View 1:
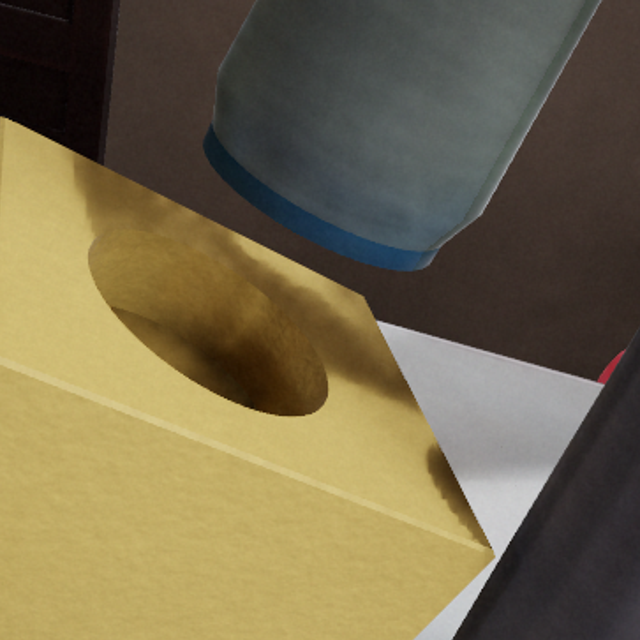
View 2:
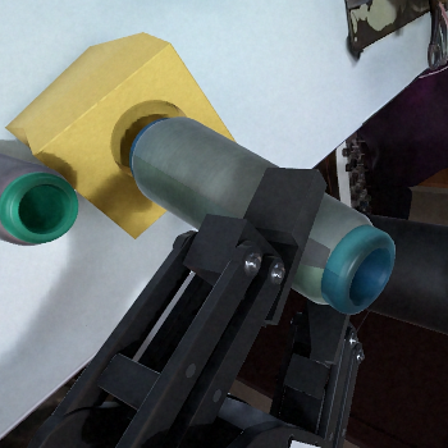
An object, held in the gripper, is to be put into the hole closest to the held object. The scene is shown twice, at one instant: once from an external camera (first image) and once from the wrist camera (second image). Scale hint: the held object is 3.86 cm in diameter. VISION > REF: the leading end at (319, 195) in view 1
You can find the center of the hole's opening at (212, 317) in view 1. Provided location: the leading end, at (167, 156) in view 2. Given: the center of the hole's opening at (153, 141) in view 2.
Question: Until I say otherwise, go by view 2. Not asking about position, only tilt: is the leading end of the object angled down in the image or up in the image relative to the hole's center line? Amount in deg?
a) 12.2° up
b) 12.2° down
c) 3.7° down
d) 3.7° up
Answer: c

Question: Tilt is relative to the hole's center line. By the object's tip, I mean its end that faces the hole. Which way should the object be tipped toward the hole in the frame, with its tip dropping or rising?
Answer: rising

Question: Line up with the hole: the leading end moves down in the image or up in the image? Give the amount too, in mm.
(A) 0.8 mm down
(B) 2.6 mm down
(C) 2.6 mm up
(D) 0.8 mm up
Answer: B

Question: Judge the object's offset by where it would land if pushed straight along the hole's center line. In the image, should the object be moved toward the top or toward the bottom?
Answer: Bottom

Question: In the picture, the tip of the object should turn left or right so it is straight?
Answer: right

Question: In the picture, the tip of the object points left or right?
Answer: left
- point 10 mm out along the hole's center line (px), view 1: (249, 264)
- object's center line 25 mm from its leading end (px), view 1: (416, 21)
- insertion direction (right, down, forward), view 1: [-0.53, 0.74, 0.42]
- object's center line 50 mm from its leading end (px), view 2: (234, 195)
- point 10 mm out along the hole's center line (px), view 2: (161, 148)
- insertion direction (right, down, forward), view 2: [-0.54, -0.43, 0.73]
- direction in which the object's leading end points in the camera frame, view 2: [-0.62, -0.34, 0.70]
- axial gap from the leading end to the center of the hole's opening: 24.8 mm
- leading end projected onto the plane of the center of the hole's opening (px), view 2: (148, 137)
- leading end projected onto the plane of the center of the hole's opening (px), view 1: (221, 333)

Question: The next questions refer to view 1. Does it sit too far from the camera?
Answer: No.

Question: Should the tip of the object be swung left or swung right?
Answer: It should be swung left.
